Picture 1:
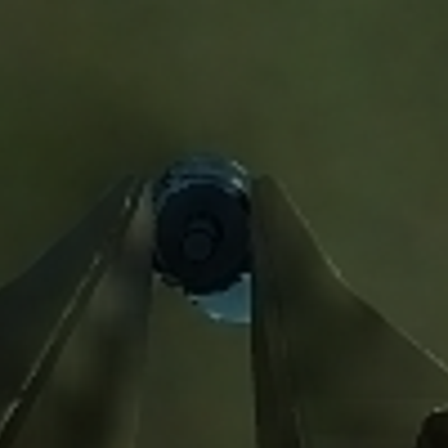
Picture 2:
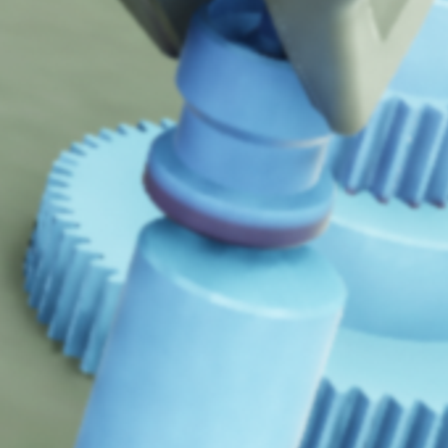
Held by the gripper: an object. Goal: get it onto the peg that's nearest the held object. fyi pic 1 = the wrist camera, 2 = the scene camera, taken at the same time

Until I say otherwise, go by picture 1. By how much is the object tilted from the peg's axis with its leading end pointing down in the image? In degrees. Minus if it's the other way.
-4

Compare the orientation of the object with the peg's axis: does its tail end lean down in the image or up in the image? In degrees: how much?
4 degrees down

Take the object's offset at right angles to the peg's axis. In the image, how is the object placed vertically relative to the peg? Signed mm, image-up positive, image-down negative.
+4.8 mm

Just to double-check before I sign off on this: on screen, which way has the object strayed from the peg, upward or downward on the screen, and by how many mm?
Upward, 4.8 mm

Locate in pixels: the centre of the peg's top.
(239, 254)

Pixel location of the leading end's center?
(206, 214)

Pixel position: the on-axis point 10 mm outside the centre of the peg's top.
(239, 263)

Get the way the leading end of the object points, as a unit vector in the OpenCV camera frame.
[0.06, 0.09, 0.99]

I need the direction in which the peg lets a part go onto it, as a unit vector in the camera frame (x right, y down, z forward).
[0.05, 0.17, 0.98]

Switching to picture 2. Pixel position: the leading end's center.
(234, 203)

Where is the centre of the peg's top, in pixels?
(244, 259)

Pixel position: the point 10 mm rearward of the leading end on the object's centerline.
(265, 85)

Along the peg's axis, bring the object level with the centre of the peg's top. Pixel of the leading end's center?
(228, 222)

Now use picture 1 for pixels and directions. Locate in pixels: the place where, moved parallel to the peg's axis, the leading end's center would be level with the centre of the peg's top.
(206, 213)

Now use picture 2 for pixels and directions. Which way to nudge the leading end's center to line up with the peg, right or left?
right

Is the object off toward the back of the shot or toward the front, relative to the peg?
Toward the back

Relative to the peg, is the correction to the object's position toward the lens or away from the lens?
Toward the lens
